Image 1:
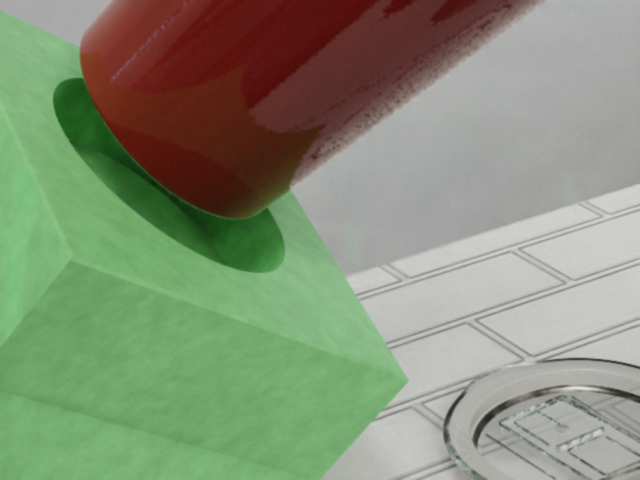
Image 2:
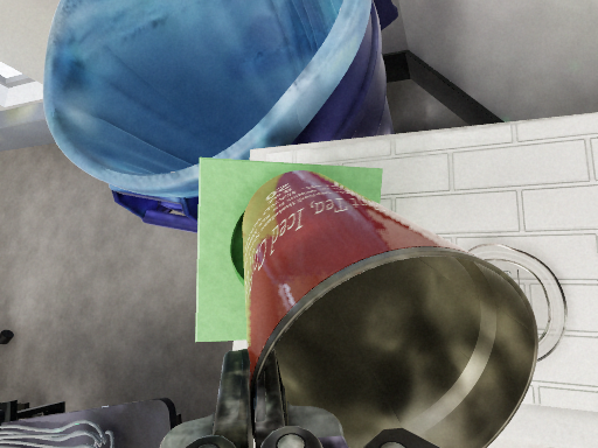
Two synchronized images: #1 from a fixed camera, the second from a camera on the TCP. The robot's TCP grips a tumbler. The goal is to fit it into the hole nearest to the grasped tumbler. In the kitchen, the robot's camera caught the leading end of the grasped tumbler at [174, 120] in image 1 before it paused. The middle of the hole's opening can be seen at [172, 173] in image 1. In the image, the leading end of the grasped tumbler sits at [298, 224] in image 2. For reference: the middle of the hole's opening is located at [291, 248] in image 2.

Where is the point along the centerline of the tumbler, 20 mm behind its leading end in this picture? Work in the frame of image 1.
[223, 75]

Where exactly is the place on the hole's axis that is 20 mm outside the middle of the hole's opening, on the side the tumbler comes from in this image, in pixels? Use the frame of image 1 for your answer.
[216, 117]

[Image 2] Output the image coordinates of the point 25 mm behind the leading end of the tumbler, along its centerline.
[307, 239]

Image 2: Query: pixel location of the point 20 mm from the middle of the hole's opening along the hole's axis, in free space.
[297, 255]

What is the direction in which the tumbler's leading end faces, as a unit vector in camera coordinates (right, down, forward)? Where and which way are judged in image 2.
[-0.21, -0.33, 0.92]

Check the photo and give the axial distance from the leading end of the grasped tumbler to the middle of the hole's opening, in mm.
7.3

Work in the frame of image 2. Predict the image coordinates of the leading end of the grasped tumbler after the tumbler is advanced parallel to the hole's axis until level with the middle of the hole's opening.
[296, 223]

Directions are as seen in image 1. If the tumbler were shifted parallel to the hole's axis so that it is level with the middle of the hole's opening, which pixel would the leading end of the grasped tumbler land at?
[158, 139]

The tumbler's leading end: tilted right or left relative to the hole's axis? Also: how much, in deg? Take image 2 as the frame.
0.5° left

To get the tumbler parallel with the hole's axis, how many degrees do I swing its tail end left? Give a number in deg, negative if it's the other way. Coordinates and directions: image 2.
0.5

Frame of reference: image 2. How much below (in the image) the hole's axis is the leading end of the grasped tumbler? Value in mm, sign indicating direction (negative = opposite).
-16.2

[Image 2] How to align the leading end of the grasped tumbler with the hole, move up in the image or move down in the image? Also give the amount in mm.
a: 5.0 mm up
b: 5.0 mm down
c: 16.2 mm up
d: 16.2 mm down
d

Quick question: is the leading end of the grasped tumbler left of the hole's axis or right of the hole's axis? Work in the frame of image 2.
Right

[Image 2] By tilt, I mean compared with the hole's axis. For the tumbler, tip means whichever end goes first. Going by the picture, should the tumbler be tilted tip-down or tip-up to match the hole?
tip-down

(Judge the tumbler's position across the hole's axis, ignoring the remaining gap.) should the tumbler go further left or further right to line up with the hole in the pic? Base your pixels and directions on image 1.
further right

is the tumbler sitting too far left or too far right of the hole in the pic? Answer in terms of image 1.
too far left

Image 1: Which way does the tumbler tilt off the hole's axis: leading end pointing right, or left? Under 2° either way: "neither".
Left
